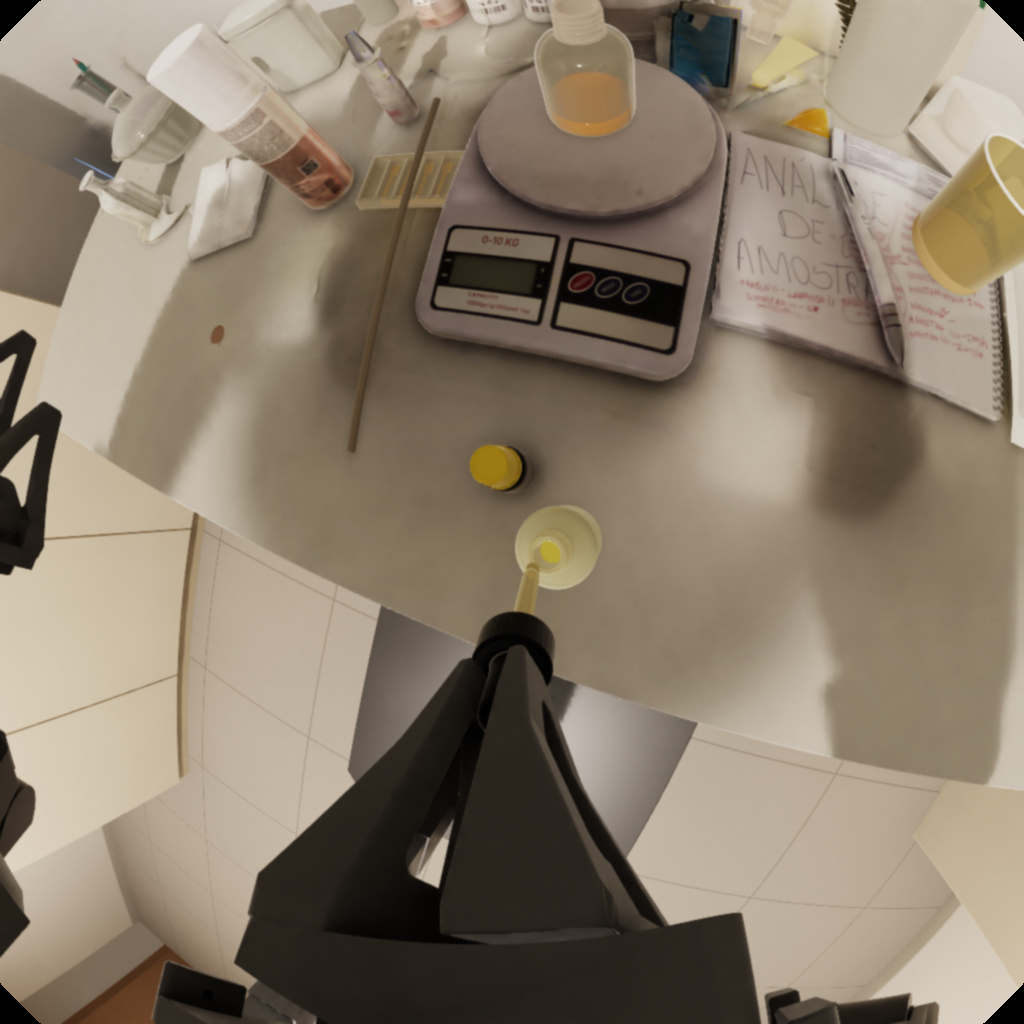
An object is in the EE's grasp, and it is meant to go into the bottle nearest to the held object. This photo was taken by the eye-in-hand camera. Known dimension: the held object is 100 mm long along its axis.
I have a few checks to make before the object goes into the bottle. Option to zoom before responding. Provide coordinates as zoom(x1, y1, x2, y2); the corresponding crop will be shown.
zoom(490, 510, 590, 610)
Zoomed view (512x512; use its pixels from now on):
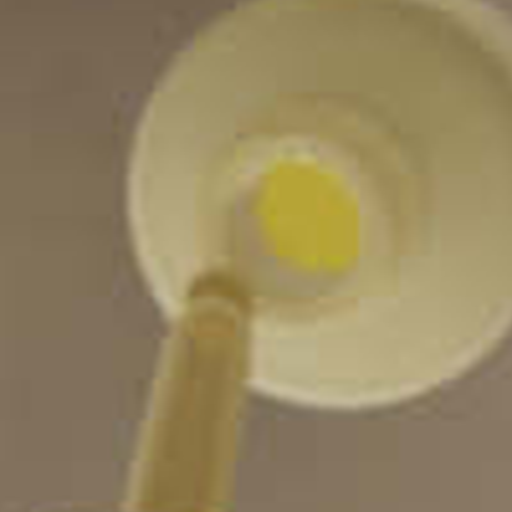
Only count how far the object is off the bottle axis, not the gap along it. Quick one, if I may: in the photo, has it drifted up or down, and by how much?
Down, 4.8 mm
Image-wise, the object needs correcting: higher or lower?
Higher
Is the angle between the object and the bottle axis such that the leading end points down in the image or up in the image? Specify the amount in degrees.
15° up
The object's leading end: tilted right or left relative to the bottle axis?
Left
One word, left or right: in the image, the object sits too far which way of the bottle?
left
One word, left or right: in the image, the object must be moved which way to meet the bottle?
right
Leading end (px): [221, 290]
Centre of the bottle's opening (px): [292, 229]
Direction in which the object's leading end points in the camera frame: [0.12, -0.28, 0.95]
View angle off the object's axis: 23°
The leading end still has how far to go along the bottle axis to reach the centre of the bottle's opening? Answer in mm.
Can't tell exactly when looking along the axis: about 0 to 12 mm. A look from the side would help.
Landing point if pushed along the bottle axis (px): [227, 285]
